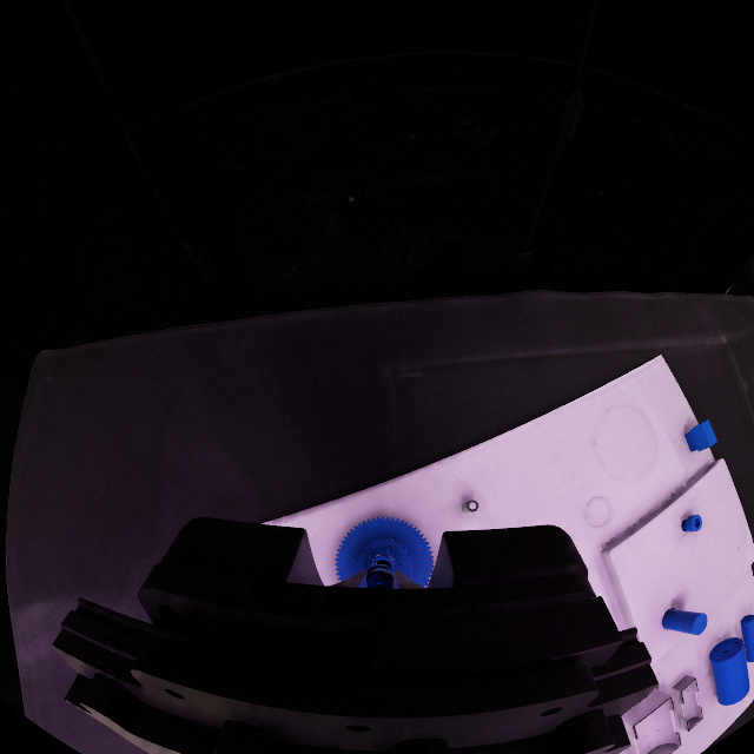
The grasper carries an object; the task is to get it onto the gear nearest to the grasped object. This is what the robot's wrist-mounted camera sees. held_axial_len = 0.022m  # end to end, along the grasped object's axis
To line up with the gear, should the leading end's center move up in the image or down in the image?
up
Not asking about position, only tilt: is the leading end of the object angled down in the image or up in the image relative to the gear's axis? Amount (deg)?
up, 4.2 degrees
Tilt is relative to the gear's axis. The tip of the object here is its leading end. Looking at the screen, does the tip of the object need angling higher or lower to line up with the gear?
Lower
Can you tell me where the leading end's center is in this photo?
(380, 578)
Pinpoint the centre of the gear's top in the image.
(382, 568)
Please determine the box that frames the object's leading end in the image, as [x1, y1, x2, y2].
[364, 563, 396, 593]
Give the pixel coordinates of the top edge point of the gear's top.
(382, 555)
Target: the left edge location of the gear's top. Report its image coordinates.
(368, 568)
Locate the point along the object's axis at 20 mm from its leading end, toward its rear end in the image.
(379, 587)
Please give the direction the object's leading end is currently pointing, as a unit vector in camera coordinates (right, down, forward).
[0.03, 0.34, 0.94]
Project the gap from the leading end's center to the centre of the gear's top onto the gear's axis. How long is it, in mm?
Unclear from nearly end-on: probably 29 to 51 mm. A side view would help.
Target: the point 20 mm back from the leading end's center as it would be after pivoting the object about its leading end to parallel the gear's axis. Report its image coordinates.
(378, 584)
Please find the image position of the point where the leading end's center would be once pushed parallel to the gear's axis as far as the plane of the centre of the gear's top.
(381, 572)
